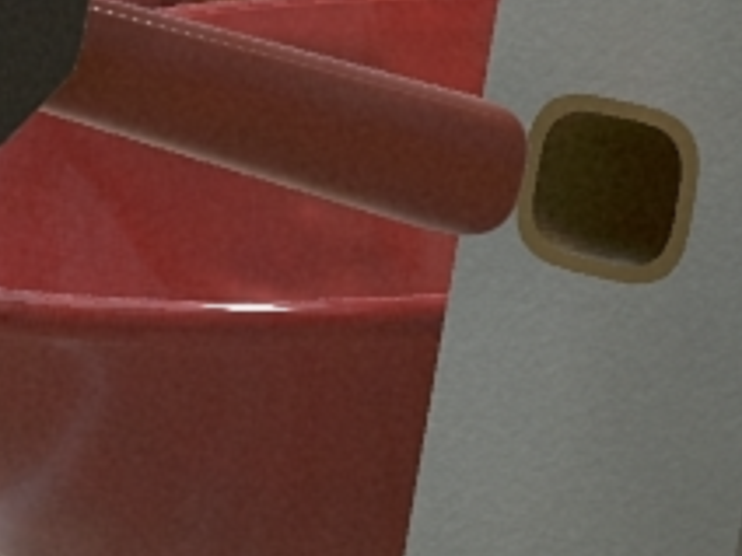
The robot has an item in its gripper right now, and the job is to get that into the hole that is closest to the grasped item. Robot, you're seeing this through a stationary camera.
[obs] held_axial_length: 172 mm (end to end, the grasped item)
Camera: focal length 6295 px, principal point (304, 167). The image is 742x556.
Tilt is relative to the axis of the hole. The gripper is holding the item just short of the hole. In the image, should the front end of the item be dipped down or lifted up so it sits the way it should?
up
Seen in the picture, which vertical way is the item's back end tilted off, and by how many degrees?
Up, 6°
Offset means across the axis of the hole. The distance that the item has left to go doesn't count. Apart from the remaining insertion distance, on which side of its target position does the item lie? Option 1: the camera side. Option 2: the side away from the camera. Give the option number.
2
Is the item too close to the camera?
No.
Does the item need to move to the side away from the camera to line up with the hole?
No
